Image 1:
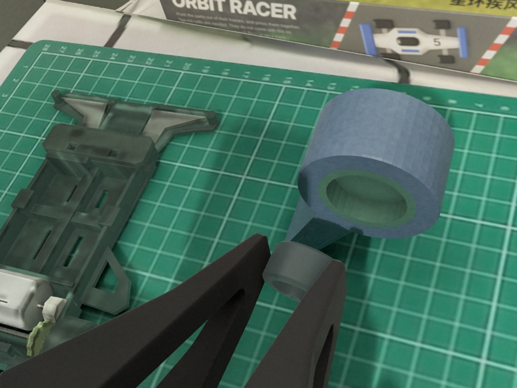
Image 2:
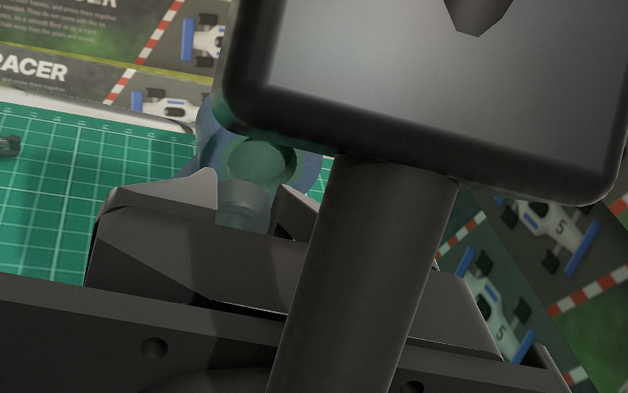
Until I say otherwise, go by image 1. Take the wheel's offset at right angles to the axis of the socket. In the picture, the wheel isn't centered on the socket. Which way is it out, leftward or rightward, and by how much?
Leftward, 10 mm

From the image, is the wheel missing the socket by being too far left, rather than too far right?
Yes

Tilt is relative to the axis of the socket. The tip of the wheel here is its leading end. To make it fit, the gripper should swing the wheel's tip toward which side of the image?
Left

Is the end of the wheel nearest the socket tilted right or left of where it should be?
right

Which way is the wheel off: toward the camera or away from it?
Away from the camera, 4 mm.

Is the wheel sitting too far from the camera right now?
Yes

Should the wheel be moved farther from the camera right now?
No

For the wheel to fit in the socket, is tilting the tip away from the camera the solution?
Yes

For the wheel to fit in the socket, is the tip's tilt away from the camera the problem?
No

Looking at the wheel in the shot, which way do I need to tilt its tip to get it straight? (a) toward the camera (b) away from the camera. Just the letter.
b
